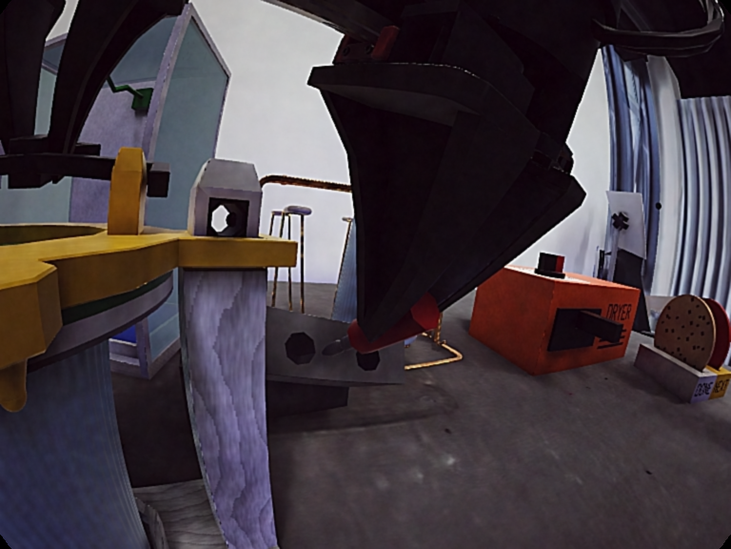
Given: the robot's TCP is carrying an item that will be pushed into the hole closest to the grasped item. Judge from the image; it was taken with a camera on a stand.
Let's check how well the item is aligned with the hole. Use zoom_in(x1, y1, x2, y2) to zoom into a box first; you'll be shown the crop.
zoom_in(270, 280, 410, 420)
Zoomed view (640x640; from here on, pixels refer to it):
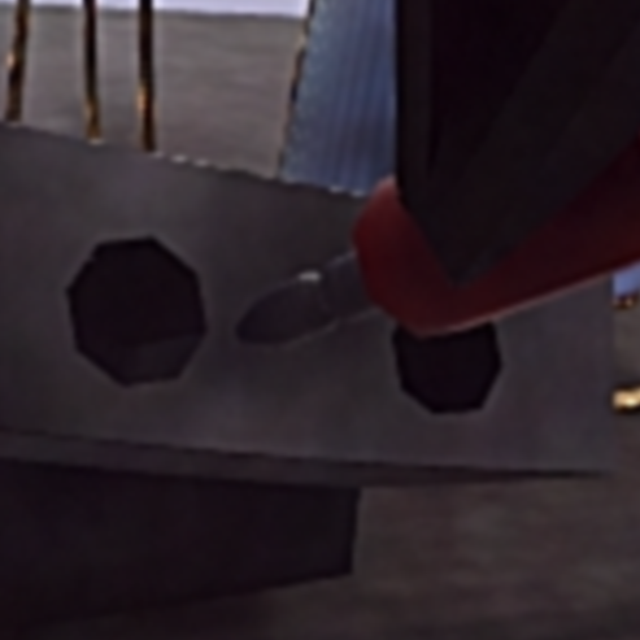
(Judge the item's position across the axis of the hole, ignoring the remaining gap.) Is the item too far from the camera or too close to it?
Too far from the camera, by 10 mm.
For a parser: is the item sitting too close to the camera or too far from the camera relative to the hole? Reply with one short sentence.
It is too far from the camera.
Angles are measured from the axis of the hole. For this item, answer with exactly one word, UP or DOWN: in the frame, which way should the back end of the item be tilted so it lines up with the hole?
DOWN
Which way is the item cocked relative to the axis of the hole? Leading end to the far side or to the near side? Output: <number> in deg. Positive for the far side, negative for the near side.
-2
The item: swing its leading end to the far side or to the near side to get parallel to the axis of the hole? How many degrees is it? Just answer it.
2° to the far side
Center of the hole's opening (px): (138, 311)
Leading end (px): (245, 332)
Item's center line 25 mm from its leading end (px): (376, 276)
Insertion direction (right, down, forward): [-0.58, 0.31, 0.75]
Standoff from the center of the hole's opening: 3 mm
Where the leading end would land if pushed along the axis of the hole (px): (234, 334)
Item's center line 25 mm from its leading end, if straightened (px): (376, 304)
